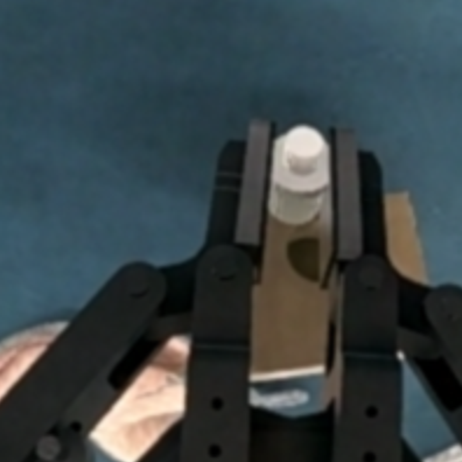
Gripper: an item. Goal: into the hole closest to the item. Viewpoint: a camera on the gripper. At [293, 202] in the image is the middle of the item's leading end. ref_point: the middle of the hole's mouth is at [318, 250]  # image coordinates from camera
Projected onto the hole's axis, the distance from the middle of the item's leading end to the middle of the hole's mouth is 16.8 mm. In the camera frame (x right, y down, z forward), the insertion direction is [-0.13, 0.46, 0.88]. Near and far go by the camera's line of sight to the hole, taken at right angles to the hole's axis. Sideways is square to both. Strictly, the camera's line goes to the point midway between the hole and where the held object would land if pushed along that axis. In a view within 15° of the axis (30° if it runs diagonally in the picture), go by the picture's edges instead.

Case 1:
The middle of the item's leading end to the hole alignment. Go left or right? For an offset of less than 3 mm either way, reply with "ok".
right
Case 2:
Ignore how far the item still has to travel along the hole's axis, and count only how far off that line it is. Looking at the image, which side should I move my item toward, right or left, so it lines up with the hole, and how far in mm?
Right, 13.0 mm
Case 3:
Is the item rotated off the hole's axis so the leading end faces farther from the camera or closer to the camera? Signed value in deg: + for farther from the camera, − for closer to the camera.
-7
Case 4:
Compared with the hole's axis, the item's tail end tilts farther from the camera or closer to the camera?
farther
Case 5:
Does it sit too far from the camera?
Yes.
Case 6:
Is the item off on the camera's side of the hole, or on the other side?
the other side
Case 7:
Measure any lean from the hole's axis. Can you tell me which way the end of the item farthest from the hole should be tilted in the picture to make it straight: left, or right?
Right
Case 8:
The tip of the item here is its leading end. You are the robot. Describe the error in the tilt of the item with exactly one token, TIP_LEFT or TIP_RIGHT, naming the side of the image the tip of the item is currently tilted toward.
TIP_RIGHT
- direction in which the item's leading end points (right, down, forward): [-0.07, 0.61, 0.79]
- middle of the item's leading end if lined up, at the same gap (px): [330, 233]
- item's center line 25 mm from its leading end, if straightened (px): [309, 164]
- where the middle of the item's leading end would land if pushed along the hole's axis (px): [284, 222]
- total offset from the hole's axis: 13.3 mm
